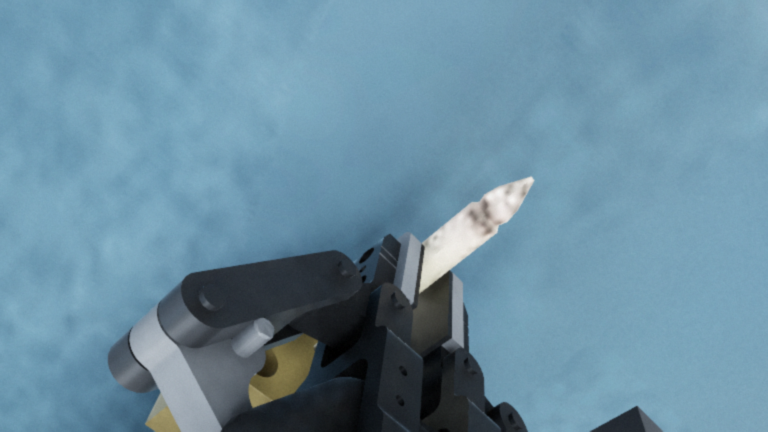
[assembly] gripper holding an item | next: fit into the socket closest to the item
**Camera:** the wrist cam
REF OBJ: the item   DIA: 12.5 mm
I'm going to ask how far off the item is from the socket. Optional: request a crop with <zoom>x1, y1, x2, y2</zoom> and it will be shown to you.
<zoom>220, 302, 350, 432</zoom>
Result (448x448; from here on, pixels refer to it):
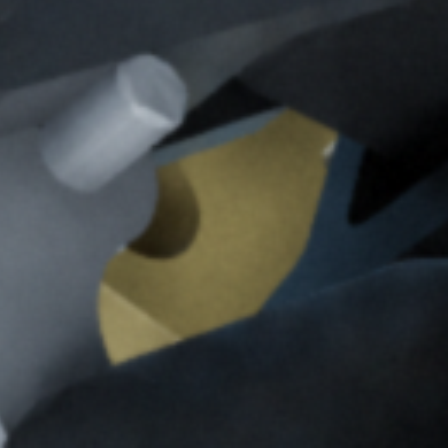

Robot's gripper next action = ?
Swing the item's back end 2° toward the bottom of the picture and 11° to the near side, pivoting on its leading end. Shift the item 9.1 mm toward the top of the picture. Then slide it straight in.
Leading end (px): (339, 167)
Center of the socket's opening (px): (148, 202)
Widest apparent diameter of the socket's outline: 122 px
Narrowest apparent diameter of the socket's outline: 93 px
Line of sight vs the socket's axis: 43°
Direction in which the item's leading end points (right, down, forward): [-0.71, 0.61, 0.34]
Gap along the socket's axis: 25.9 mm
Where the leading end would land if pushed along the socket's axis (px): (197, 269)
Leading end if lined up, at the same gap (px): (287, 95)
